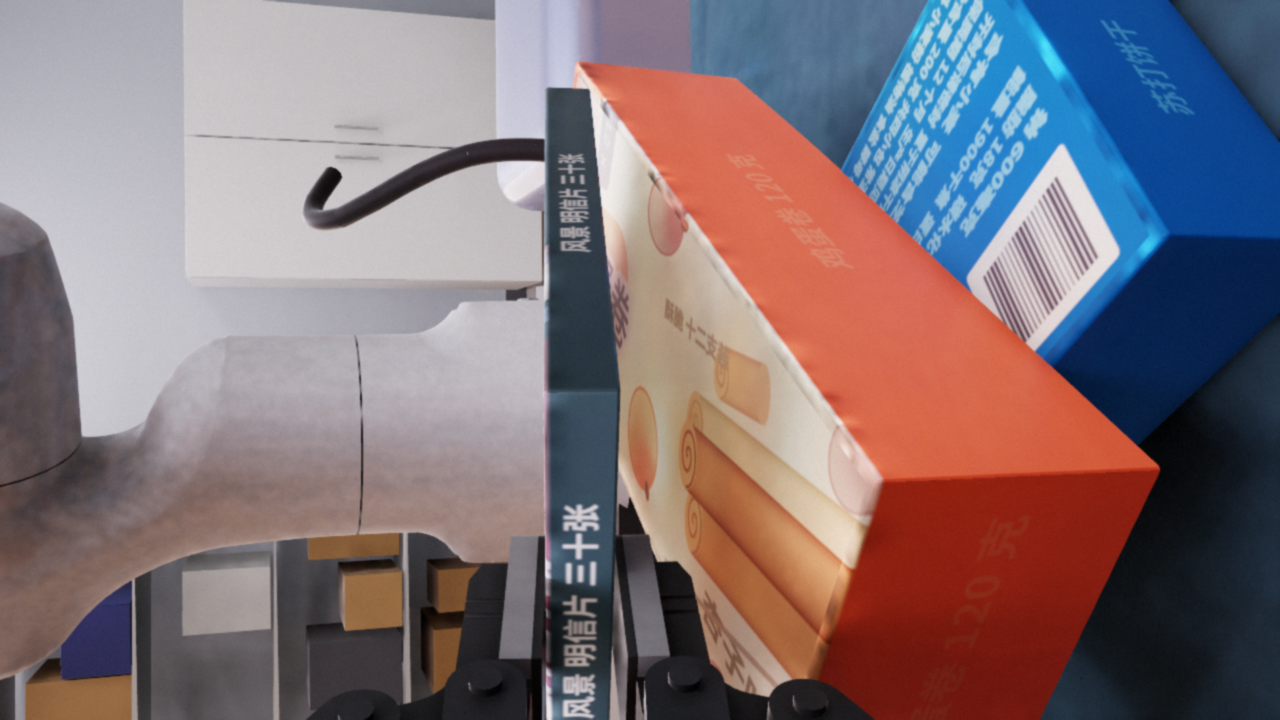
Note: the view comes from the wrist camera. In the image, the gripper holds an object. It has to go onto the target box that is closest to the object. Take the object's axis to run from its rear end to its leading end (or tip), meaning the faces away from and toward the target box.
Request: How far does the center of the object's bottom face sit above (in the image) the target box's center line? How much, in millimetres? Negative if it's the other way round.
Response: -8.9

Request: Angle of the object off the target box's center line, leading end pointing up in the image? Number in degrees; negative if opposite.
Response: 0

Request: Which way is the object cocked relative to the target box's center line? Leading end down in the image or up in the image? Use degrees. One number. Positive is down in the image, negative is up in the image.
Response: 0

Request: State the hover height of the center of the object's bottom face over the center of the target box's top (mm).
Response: 22.6 mm

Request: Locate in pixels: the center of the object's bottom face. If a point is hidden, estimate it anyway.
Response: (597, 391)

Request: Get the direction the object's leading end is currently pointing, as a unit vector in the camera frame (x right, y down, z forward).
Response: [1.00, -0.01, 0.08]

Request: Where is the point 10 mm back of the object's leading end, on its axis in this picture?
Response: (554, 391)

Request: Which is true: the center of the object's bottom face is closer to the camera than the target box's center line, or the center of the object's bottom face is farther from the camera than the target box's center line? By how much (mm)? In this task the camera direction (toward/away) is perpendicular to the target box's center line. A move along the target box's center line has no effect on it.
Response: closer, 29.8 mm

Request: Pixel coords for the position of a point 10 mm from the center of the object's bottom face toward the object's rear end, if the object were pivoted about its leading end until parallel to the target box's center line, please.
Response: (555, 392)

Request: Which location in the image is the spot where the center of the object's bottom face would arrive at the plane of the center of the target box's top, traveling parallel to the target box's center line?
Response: (688, 389)

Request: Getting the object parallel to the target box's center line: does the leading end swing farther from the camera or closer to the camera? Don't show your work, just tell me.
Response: farther

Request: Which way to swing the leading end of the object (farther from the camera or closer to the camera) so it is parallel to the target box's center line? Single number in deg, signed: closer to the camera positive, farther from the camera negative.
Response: -14

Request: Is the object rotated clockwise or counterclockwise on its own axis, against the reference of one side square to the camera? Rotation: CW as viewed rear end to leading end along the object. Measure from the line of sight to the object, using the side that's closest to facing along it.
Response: clockwise

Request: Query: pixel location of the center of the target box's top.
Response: (648, 354)
